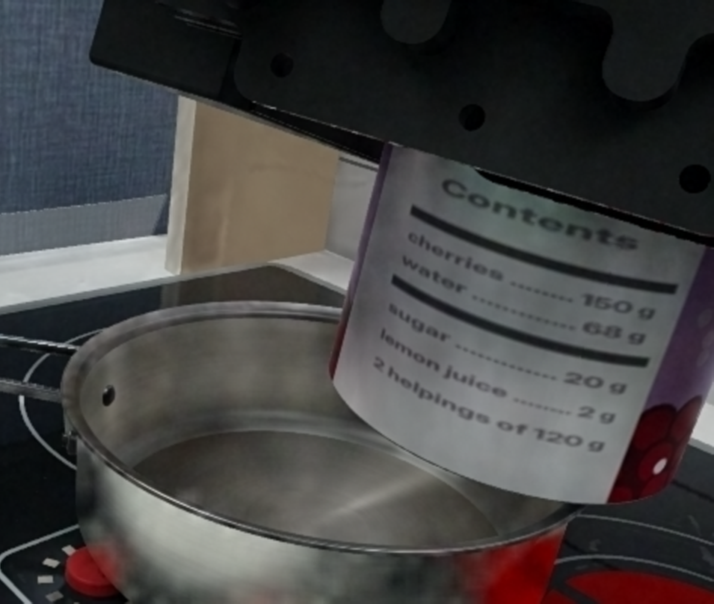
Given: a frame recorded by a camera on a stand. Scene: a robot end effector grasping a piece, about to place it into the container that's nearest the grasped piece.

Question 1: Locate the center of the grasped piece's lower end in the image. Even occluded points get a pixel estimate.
[496, 404]
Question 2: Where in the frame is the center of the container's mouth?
[328, 396]
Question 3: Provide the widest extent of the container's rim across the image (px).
519
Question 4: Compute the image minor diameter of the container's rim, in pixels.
222
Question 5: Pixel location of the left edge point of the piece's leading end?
[330, 357]
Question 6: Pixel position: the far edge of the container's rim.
[360, 315]
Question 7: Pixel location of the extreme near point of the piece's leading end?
[496, 490]
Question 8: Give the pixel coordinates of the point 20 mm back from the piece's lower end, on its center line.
[529, 306]
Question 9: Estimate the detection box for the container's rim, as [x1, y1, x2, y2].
[74, 305, 588, 542]
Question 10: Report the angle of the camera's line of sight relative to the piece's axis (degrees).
66
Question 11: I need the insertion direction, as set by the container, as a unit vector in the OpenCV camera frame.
[-0.11, 0.93, 0.34]
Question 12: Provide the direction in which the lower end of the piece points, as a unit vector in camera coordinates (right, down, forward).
[-0.19, 0.91, 0.37]
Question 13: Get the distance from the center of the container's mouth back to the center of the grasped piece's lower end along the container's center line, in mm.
2.8
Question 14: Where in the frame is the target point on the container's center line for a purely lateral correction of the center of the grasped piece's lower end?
[330, 382]
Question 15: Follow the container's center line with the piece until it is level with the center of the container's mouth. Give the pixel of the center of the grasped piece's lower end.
[493, 418]
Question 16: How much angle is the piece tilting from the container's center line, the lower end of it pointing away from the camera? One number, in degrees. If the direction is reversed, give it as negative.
1
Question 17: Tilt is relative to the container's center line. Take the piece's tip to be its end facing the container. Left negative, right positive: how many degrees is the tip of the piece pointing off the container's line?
-5°
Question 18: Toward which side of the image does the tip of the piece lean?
Left
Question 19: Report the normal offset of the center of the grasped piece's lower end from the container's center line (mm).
30.9
